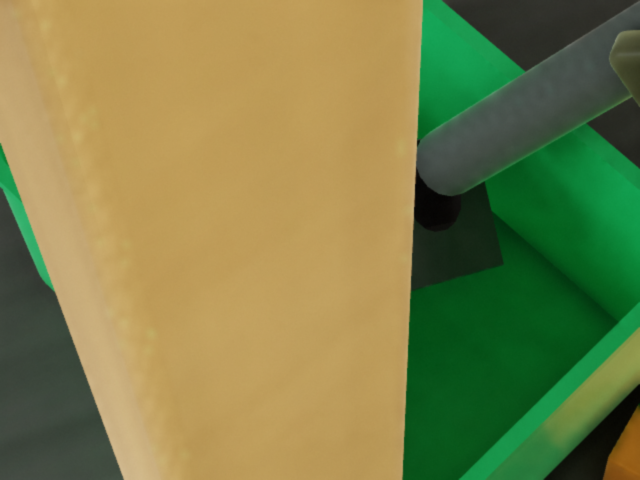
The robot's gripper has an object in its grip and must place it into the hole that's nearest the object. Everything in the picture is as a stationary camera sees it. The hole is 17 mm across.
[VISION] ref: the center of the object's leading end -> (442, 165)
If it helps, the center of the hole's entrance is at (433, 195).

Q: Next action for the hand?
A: Tilt the object's tail end 10 degrees down in the image and 9 degrees away from the camera, pivoting on its leading end. Shift the object 6.4 mm down in the image and 0.8 mm away from the camera. Then slide it straight in.
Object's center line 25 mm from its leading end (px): (498, 131)
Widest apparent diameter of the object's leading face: 68 px
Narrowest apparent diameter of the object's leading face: 55 px
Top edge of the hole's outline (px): (425, 158)
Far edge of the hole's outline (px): (460, 189)
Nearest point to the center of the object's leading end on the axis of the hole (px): (450, 191)
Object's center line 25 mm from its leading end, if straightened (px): (517, 148)
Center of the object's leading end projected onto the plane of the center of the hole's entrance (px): (425, 168)
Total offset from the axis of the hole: 6.4 mm
